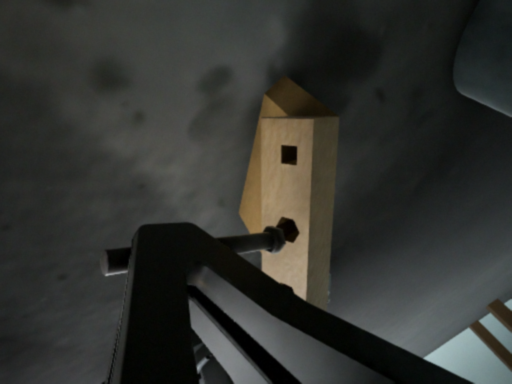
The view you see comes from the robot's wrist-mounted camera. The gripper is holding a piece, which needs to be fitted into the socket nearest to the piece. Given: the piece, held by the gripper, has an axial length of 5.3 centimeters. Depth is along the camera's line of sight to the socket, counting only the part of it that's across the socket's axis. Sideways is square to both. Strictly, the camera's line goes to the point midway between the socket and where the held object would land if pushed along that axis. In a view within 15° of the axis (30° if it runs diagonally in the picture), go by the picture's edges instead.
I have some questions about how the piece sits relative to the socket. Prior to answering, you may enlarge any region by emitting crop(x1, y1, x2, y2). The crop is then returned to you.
crop(210, 160, 370, 320)
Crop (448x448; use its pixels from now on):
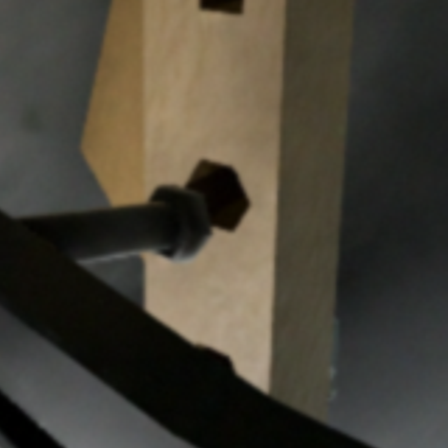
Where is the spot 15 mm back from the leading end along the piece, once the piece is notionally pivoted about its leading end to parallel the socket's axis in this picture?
(104, 268)
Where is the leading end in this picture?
(187, 221)
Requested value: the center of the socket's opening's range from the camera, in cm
11.1 cm
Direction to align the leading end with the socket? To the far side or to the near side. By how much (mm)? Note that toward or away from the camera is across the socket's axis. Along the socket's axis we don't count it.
Far side, 3.7 mm
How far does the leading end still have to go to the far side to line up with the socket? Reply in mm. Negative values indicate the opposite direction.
3.7
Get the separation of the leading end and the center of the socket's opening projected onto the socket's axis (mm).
11.5 mm
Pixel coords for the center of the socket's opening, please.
(216, 195)
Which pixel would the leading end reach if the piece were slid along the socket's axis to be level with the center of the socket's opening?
(239, 192)
